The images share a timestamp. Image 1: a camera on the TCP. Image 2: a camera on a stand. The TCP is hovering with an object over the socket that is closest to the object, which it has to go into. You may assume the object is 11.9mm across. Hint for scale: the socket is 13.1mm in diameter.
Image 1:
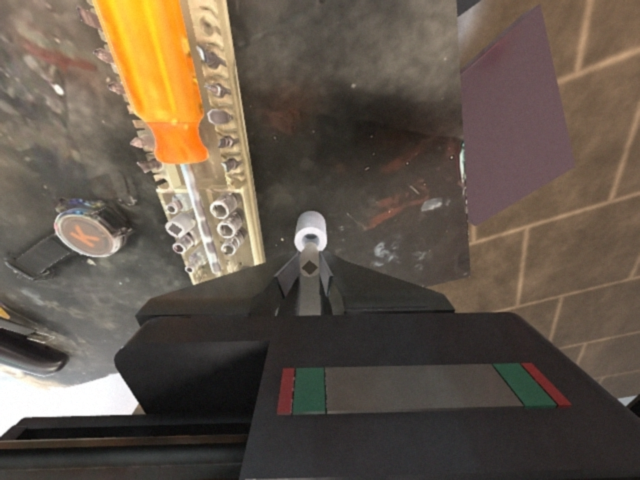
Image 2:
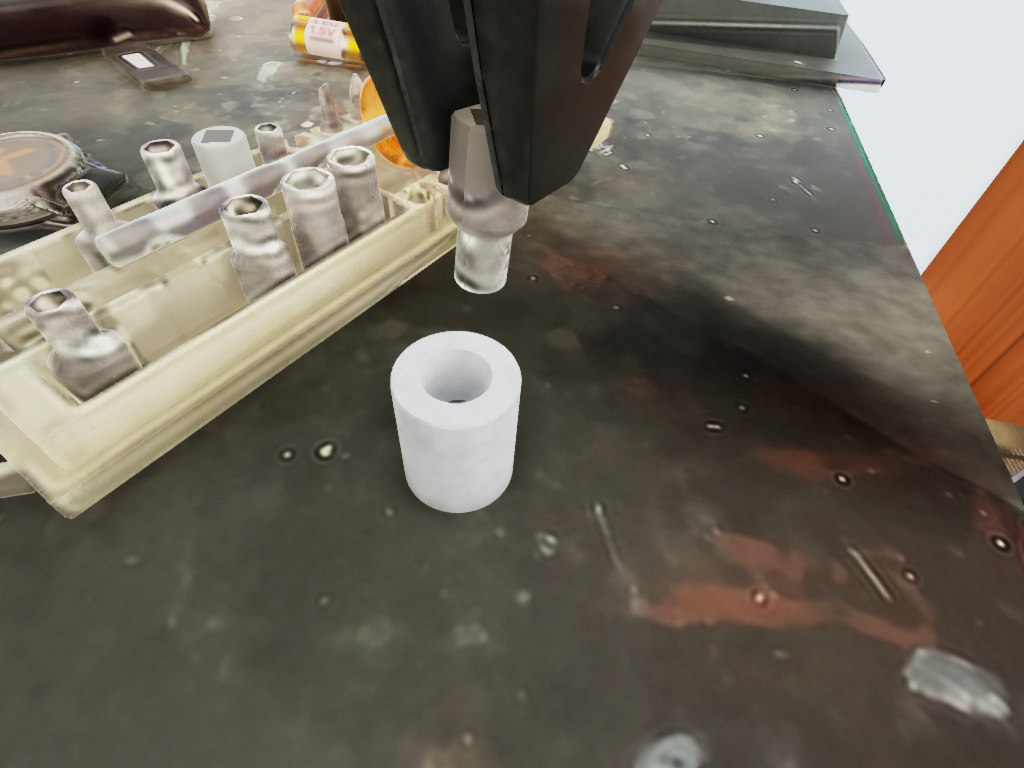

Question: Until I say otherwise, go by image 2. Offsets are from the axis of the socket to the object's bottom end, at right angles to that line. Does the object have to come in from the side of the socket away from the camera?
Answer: Yes

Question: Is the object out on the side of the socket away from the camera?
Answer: Yes

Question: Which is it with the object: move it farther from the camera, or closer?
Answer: Move it closer to the camera, 4.3 mm.

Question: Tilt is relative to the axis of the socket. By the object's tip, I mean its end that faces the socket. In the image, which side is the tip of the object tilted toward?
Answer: Left

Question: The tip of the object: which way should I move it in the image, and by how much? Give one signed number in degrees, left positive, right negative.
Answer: -5°

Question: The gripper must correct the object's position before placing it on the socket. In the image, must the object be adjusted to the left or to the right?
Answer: To the left

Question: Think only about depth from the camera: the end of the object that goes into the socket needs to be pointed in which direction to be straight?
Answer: Away from the camera
